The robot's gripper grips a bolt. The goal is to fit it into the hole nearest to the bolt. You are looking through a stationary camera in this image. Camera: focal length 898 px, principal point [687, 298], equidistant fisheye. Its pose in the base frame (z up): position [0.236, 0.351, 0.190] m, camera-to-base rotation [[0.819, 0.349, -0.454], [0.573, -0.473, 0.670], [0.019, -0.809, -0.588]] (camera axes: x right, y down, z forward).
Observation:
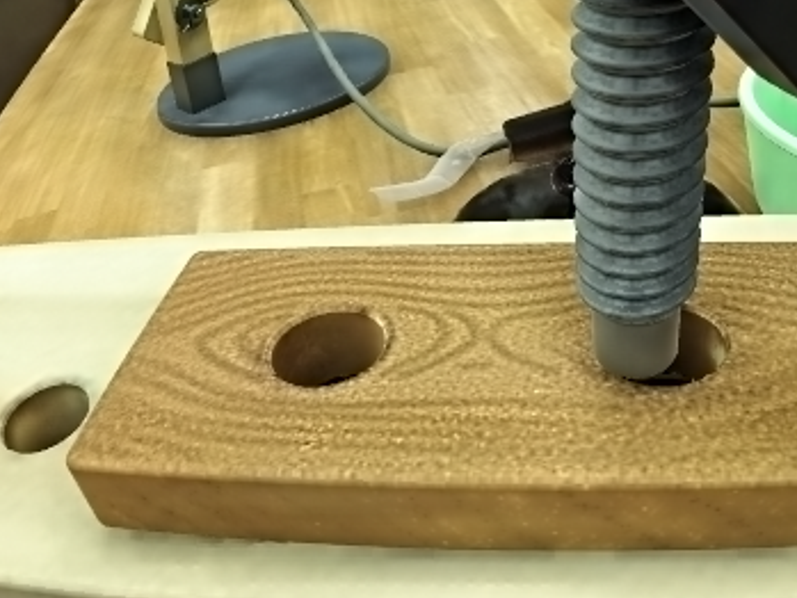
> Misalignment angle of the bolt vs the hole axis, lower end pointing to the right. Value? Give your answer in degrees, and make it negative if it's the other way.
-2

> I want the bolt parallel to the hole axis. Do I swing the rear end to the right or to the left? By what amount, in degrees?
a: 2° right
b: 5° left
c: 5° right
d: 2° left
d

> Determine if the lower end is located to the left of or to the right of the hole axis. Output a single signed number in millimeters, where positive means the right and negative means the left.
-2.9

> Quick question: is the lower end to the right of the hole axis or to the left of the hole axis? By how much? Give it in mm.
2.9 mm left

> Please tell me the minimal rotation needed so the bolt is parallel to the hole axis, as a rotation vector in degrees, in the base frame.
[-3, -4, 0]

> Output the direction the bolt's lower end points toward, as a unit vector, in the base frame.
[-0.08, 0.05, -1.00]

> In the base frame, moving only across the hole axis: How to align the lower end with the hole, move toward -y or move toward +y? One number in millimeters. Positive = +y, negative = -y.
+4.9

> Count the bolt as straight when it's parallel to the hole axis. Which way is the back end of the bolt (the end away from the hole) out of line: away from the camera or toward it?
Toward it

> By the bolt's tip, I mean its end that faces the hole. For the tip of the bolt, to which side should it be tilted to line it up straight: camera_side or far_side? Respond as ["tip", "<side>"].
["tip", "camera_side"]

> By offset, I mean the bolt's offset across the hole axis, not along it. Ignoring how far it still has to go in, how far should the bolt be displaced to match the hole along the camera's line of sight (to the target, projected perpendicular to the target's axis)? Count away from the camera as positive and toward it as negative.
+4.0 mm

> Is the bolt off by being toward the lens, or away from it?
Toward the lens, 4.0 mm.
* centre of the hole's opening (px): [663, 341]
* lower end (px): [635, 351]
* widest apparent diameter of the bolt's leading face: 85 px
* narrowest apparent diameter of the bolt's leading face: 59 px
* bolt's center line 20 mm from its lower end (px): [639, 182]
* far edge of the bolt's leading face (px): [635, 322]
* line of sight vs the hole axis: 51°
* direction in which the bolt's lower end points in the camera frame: [-0.05, 0.76, 0.65]
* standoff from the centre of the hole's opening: 2.0 mm
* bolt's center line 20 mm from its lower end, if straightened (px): [631, 172]
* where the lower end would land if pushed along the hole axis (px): [635, 366]
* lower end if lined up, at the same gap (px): [663, 326]
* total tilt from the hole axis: 5°
